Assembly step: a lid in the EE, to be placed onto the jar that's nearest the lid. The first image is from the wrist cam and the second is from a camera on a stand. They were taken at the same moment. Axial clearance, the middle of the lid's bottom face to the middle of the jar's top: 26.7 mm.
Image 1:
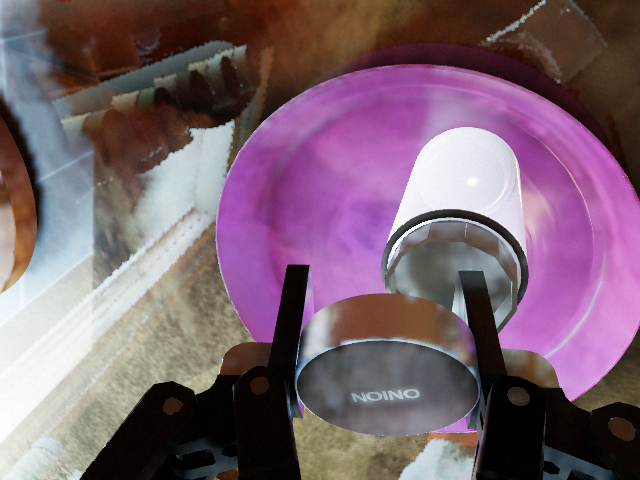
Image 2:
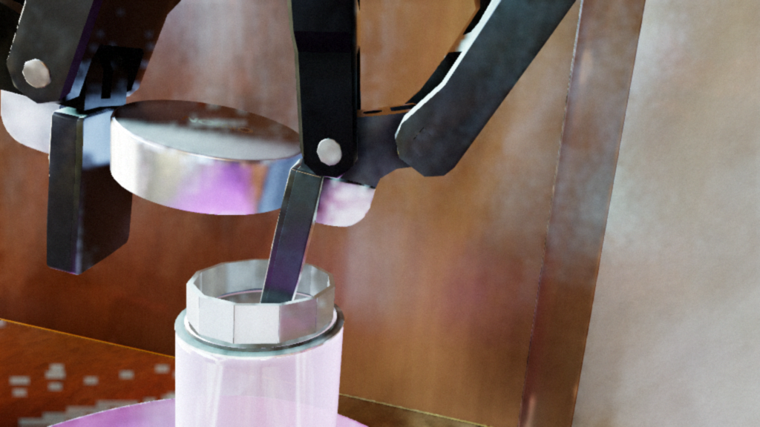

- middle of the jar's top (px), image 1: [448, 294]
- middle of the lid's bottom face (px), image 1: [385, 349]
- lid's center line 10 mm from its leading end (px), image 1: [385, 384]
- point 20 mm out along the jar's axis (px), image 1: [442, 338]
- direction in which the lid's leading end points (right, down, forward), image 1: [0.09, -0.69, 0.72]
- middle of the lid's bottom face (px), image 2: [213, 174]
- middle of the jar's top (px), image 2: [264, 278]
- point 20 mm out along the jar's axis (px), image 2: [267, 204]
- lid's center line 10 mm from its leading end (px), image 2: [217, 136]
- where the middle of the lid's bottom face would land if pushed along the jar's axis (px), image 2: [212, 276]
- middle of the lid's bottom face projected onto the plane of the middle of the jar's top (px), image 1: [401, 289]
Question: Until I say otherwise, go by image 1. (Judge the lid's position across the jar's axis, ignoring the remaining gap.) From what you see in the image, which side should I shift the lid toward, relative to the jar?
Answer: The right
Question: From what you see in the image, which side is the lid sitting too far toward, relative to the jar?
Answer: The left
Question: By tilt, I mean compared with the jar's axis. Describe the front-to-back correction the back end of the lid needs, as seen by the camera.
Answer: Leaning toward the camera
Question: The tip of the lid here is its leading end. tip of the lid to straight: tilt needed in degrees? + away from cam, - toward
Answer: +14°
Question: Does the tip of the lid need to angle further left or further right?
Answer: Further right
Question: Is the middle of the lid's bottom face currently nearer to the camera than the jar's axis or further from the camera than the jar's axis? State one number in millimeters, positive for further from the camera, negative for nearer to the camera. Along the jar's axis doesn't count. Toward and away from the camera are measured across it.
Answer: 2.0
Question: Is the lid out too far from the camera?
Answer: Yes
